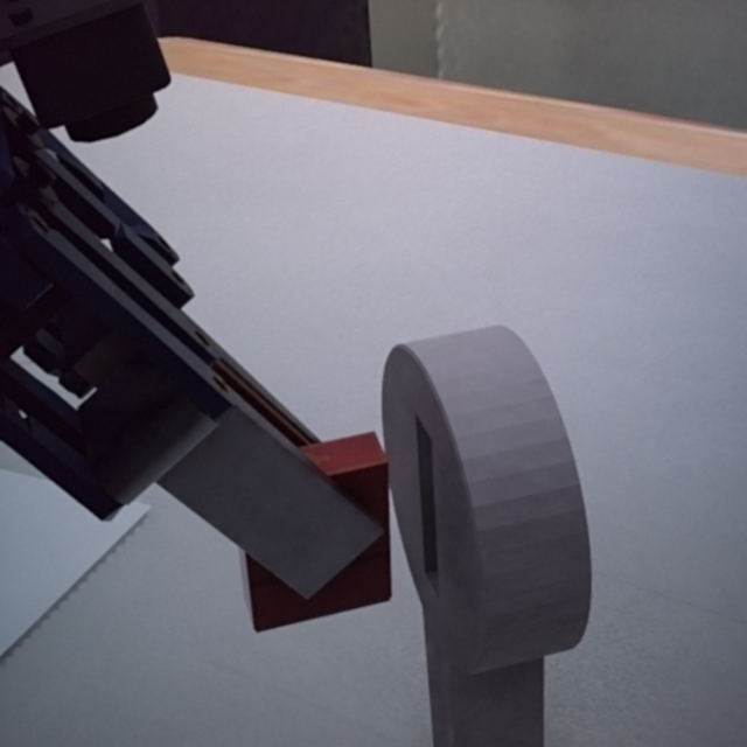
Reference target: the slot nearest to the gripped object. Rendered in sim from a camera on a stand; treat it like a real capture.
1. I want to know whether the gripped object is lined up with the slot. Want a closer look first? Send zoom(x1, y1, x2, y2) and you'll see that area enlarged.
zoom(140, 327, 560, 747)
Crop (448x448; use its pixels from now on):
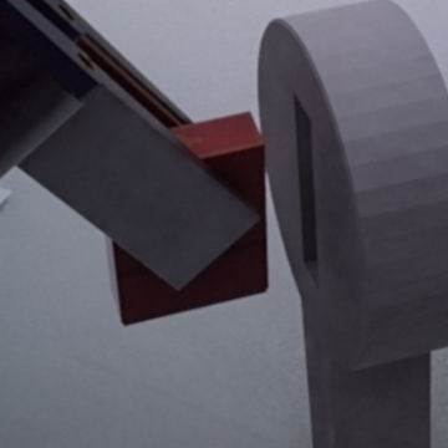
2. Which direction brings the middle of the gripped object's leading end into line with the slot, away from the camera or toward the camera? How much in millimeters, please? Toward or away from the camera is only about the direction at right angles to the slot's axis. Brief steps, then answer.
Leading end at (260, 204), slot at (306, 193)
Gap along the axis ≈ 12.5 mm
Pushed straight in, it lands at (318, 191)
Its miss has a component of 11.9 px toward the camera
Scale that way ≈ 1.08 px/mm
Offset = 11.9 / 1.08 = 11.0 mm
Final answer: Away, 11.0 mm
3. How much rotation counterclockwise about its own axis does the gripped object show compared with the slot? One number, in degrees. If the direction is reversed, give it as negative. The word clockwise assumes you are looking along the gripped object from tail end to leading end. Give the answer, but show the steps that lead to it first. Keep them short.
Across its leading end, its midline runs from (253, 187) to (267, 222)
Matched to the slot, that would run from (253, 190) to (267, 218)
So it's rolled about 10° clockwise
Final answer: -10
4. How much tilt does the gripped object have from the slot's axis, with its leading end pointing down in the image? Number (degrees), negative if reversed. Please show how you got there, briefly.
Leading end at (260, 204)
30 mm back along its center line: (116, 237)
If it were straight, that would be at (116, 235)
The difference has a component of 1.3 px down in the image
At about 5.01 px/mm, that's 1.3 / 5.01 = 0.3 mm
Its tail end leans asin(0.3 / 30) = 1° that way, so its leading end points up in the image
Final answer: -1
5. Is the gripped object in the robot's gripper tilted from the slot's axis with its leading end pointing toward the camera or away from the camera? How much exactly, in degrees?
Toward, 1°
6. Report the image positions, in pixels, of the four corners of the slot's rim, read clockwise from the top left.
(293, 91), (310, 119), (319, 292), (303, 261)
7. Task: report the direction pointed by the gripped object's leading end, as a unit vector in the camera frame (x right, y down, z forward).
[0.96, -0.20, 0.20]
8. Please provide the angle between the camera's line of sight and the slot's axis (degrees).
77°
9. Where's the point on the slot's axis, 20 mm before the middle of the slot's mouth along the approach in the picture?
(216, 213)
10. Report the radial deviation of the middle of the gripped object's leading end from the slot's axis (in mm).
11.1 mm
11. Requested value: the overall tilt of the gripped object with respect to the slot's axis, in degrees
1°
